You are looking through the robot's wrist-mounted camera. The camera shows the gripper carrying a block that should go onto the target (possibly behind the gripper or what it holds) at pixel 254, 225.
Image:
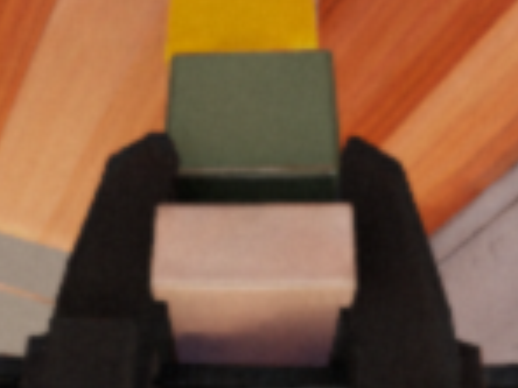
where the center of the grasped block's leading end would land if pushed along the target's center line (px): (256, 209)
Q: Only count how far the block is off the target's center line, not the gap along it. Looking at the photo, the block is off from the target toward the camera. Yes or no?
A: Yes
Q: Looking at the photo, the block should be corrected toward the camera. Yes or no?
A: No
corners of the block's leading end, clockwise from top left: (155, 200), (352, 200), (340, 293), (174, 293)
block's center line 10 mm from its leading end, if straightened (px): (255, 304)
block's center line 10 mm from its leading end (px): (254, 304)
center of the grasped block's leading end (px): (255, 251)
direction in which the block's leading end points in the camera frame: [0.06, -0.79, 0.60]
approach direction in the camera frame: [0.06, -0.78, 0.62]
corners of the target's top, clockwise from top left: (158, 175), (343, 171), (336, 267), (178, 269)
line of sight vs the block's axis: 59 degrees
